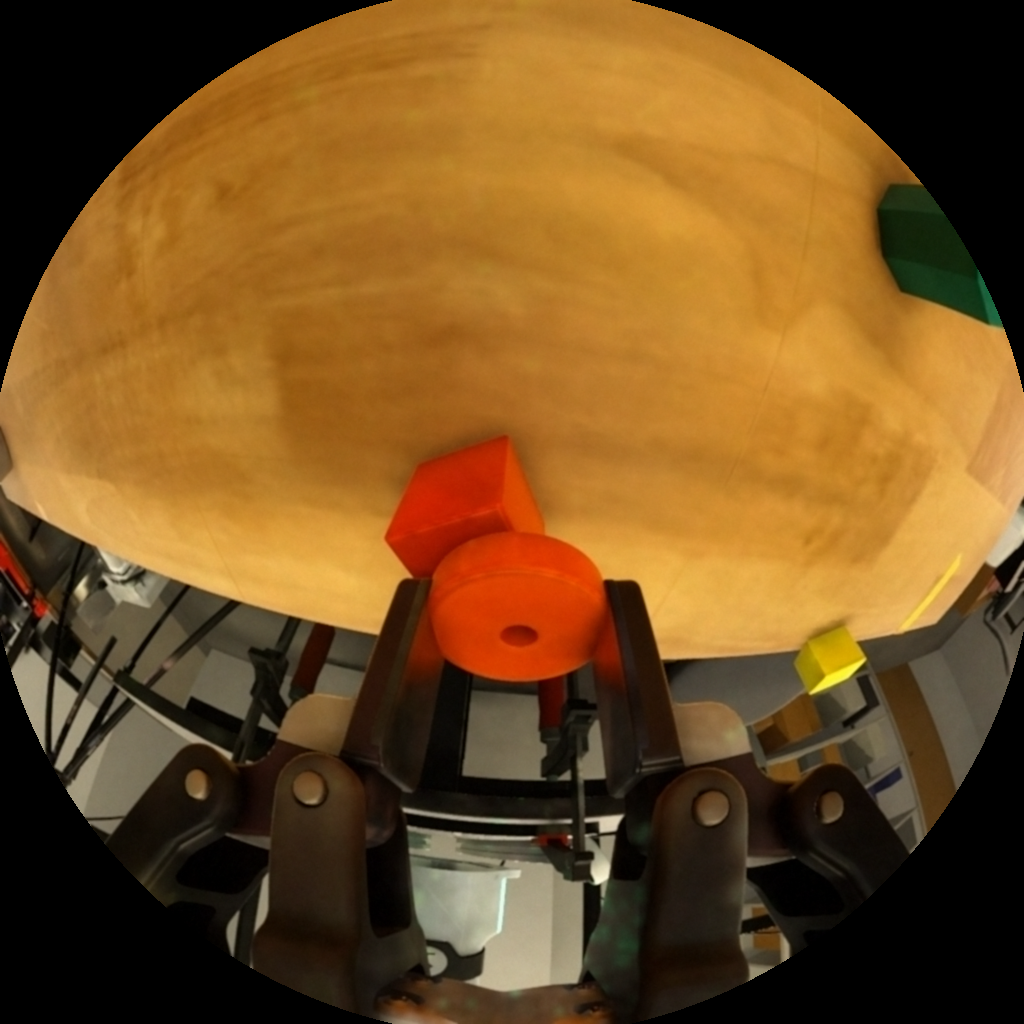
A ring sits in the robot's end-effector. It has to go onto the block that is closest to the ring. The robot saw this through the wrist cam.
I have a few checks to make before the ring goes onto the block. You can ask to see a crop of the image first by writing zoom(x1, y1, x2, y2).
zoom(230, 360, 670, 800)
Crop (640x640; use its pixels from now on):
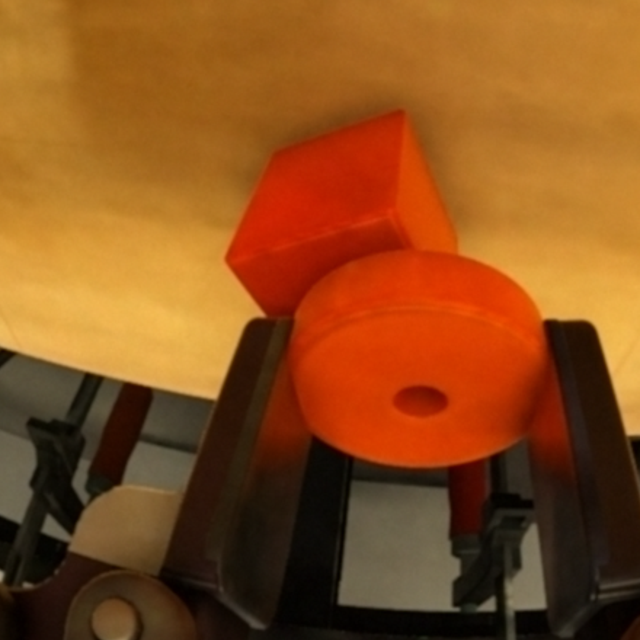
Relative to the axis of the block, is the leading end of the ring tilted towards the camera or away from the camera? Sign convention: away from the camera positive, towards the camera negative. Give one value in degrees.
3
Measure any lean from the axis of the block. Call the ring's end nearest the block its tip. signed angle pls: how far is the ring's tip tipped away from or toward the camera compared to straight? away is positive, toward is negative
+3°
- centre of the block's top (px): (348, 314)
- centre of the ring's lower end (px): (418, 347)
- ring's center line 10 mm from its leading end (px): (416, 401)
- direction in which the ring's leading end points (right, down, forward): [0.04, -0.56, 0.83]
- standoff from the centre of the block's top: 6 mm
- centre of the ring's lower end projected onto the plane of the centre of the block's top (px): (419, 318)
